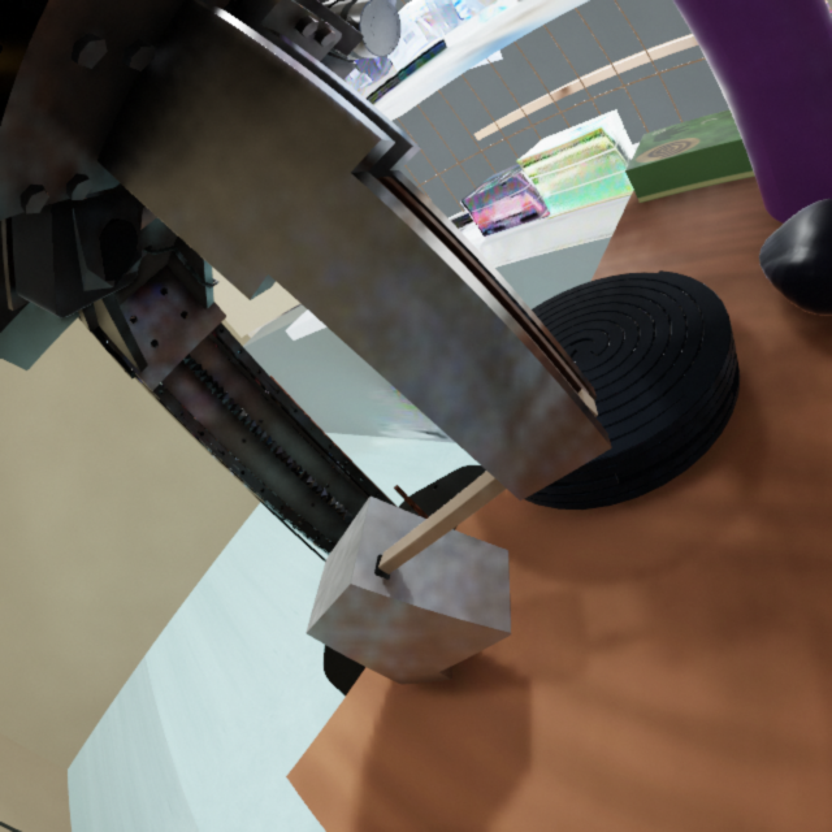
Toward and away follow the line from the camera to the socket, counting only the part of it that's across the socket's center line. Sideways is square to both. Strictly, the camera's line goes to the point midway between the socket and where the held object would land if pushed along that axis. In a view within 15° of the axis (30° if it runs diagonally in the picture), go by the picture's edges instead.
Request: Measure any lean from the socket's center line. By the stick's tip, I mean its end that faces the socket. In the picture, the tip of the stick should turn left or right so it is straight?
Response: right
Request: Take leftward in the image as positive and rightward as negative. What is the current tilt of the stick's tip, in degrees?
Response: 7°
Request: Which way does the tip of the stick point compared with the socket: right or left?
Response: Left
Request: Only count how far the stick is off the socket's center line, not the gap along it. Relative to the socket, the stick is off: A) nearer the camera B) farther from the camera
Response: B
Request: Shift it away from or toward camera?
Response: Toward
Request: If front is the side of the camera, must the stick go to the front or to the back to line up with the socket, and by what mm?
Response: To the front, 1 mm.
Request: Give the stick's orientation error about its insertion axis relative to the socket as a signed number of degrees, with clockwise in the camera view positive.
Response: 8°
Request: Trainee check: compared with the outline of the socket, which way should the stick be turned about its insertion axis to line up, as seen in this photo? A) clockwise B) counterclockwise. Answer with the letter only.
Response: B
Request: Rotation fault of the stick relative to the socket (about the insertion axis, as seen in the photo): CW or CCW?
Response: CW
